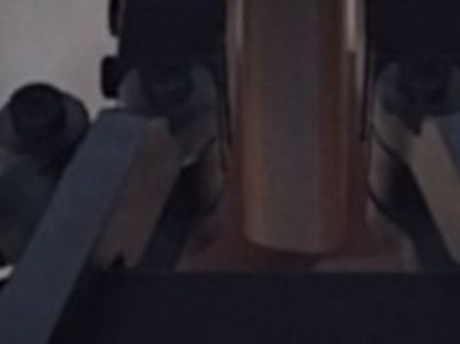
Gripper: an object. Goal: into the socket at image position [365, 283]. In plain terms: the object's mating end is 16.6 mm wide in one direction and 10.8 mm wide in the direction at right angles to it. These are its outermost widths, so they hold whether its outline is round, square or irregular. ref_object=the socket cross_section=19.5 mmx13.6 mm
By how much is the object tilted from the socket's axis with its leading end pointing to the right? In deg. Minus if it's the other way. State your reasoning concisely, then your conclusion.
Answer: Leading end at (295, 233)
30 mm back along its center line: (295, 92)
If it were straight, that would be at (294, 91)
The difference has a component of 0.7 px to the right
At about 6.37 px/mm, that's 0.7 / 6.37 = 0.1 mm
Its rear end leans asin(0.1 / 30) = 0° that way
Answer: 0
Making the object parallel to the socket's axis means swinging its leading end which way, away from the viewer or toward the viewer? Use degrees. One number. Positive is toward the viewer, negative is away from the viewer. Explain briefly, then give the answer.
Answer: If it were straight, the object would be seen about 48° from end-on
It's seen about 47° from end-on
Its rear end leans 48 - 47 = 1° toward the viewer, so its leading end points away from the viewer
Answer: 1
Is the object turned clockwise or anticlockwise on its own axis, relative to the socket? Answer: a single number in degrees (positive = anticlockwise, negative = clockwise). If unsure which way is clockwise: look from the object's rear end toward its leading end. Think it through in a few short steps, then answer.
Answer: Across its leading end, its midline runs from (249, 226) to (342, 240)
Matched to the socket, that would run from (247, 235) to (343, 230)
So it's rolled about 17° clockwise
Answer: -17
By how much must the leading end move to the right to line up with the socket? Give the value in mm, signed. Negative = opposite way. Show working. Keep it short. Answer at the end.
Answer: Leading end at (295, 233), socket at (365, 283)
Gap along the axis ≈ 11.9 mm
Pushed straight in, it lands at (295, 283)
Its miss has a component of 69.7 px to the left
Scale that way ≈ 5.69 px/mm
Offset = 69.7 / 5.69 = 12.2 mm
Answer: 12.2
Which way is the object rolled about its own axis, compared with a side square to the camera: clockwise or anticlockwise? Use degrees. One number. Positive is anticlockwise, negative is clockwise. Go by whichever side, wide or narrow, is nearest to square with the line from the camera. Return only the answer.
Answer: -13
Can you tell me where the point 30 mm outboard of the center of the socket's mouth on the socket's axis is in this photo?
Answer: (370, 151)
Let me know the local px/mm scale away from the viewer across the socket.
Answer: 4.0
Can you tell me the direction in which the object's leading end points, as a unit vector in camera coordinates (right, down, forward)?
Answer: [-0.03, 0.79, 0.61]
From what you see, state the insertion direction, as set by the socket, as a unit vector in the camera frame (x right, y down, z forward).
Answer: [-0.02, 0.79, 0.61]
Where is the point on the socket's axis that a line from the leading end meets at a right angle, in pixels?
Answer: (367, 233)
